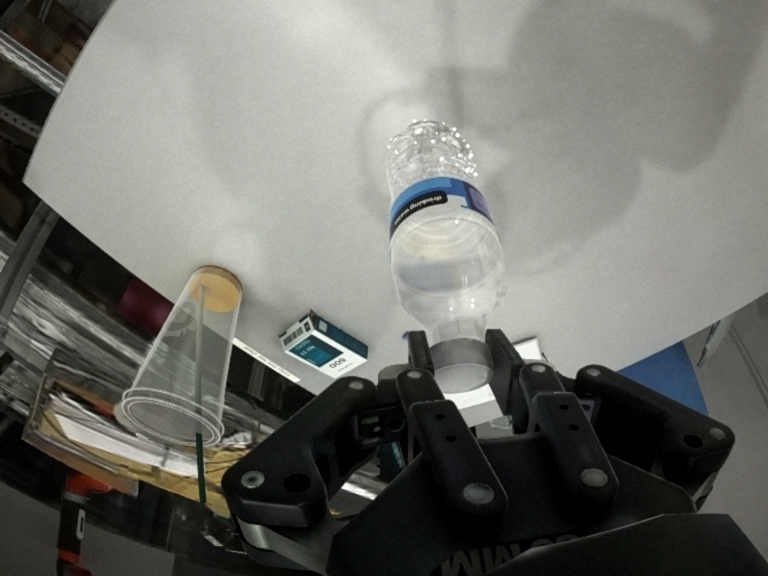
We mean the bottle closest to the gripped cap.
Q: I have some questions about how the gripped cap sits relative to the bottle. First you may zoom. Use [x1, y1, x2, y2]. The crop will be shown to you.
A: [380, 280, 520, 420]
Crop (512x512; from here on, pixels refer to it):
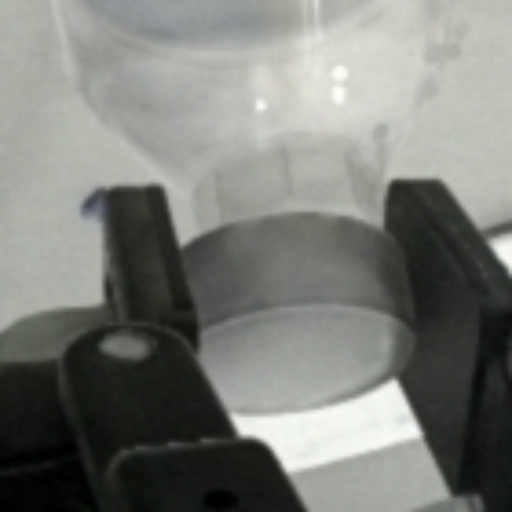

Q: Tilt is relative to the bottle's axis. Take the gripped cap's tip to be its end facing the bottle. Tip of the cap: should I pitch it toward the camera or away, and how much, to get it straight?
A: Away, 6.1°

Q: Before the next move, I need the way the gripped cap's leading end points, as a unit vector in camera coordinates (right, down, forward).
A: [-0.01, -0.78, 0.62]

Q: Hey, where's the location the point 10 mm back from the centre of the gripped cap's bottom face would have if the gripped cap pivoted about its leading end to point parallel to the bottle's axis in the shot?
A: (288, 347)

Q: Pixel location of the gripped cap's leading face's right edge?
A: (404, 255)

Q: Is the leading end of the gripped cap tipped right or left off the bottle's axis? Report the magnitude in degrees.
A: right, 0.7°

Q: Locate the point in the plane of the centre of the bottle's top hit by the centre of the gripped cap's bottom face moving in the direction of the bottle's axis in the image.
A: (272, 226)

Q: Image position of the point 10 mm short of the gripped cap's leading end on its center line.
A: (288, 351)

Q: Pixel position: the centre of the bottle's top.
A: (298, 252)

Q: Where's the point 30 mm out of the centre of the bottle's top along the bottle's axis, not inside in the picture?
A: (329, 471)

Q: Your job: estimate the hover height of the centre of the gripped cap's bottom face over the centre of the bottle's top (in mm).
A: 7.0 mm

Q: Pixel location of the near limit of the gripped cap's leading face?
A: (268, 210)

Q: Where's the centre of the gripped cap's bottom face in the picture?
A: (278, 274)

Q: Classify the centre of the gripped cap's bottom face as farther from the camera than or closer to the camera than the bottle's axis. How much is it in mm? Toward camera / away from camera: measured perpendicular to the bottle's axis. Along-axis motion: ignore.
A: closer, 6.3 mm

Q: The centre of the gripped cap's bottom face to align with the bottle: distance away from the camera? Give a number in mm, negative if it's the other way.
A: 6.3
